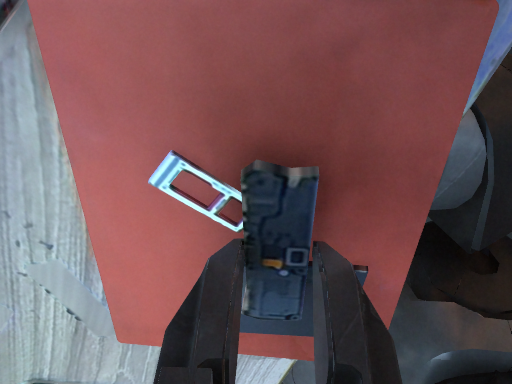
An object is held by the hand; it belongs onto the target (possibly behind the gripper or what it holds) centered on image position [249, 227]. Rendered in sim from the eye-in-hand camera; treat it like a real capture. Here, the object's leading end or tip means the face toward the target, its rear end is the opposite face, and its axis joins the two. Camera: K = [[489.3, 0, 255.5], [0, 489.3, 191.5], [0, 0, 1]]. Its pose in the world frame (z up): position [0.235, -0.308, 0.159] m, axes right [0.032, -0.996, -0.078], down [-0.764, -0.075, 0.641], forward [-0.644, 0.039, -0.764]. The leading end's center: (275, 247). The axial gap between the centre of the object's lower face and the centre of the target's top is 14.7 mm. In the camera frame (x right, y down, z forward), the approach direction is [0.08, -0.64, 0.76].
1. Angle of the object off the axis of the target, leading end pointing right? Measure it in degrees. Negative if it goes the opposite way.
-1

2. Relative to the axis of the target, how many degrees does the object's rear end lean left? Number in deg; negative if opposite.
-1

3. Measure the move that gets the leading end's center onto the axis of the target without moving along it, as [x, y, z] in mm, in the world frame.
[-6.4, 9.2, 0.0]

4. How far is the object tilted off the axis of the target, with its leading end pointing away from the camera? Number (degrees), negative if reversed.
0

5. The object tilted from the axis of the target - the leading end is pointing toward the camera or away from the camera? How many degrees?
0 deg

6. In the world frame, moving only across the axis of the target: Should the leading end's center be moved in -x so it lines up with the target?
Yes

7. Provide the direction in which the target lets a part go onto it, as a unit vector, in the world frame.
[0.00, 0.00, -1.00]

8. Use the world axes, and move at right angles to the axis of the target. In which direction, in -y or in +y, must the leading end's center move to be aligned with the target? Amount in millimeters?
9.2 mm +y

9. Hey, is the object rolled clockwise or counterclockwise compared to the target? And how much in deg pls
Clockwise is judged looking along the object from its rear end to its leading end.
1 deg counterclockwise

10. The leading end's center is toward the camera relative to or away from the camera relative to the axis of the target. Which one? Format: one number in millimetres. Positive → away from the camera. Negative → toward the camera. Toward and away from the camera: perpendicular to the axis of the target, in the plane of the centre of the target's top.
-6.6
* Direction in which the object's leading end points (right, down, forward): [0.05, -0.64, 0.76]
